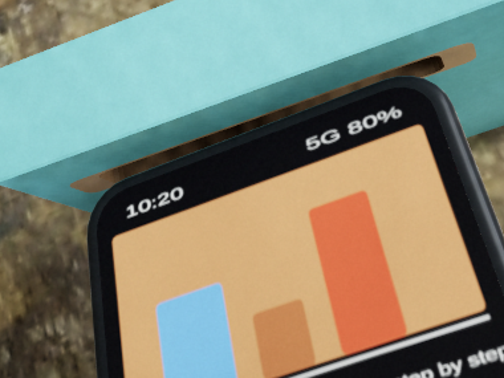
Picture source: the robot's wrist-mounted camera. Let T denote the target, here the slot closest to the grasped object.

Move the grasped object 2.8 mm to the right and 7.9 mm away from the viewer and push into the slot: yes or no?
No. Swing the grasped object's rear end 11° away from the viewer, pivoting on its leading end. Then make that move, and slide it straight in.

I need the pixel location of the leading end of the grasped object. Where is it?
(258, 136)

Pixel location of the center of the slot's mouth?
(268, 122)

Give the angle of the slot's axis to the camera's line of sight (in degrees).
71°

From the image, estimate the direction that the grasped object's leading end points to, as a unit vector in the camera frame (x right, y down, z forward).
[-0.21, -0.80, 0.57]

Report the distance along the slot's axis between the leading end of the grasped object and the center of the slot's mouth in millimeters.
5.1 mm

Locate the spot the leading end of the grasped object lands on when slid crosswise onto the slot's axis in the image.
(273, 143)

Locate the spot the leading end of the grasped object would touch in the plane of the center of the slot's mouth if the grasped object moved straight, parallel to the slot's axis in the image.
(252, 114)

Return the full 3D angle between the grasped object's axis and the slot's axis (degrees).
12°
